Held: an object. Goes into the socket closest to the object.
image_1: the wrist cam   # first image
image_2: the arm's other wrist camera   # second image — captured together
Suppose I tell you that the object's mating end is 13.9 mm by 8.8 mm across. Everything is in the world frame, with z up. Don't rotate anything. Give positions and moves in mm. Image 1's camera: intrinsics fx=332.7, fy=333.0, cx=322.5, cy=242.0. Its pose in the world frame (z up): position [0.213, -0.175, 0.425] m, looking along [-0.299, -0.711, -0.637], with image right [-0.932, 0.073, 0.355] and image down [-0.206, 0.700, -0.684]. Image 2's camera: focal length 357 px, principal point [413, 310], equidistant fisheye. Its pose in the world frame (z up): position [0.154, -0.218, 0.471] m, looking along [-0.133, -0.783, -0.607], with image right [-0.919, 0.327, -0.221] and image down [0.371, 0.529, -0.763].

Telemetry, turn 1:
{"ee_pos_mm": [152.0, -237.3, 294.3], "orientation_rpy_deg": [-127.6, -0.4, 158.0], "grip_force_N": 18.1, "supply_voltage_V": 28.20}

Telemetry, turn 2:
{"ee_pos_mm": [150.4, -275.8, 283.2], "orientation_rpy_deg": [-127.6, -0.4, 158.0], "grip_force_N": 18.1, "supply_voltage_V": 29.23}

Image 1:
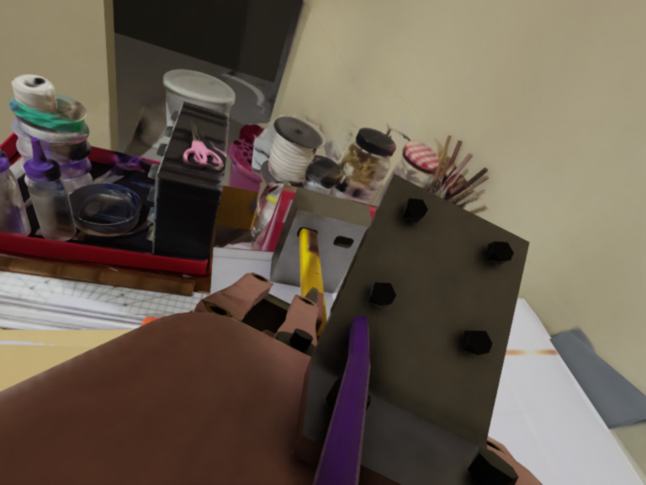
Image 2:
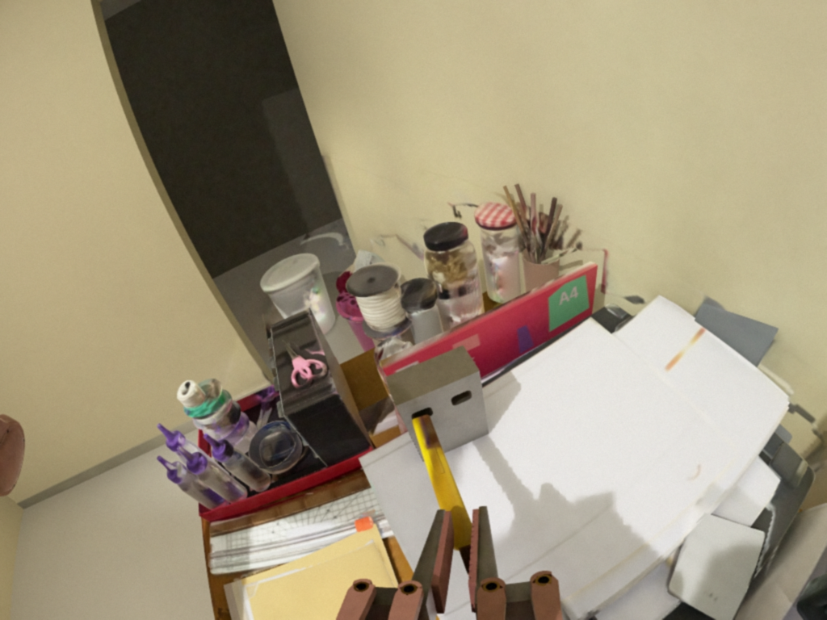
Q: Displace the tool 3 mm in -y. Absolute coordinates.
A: [150.4, -278.8, 283.2]
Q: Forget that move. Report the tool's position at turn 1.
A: [152.0, -237.3, 294.3]
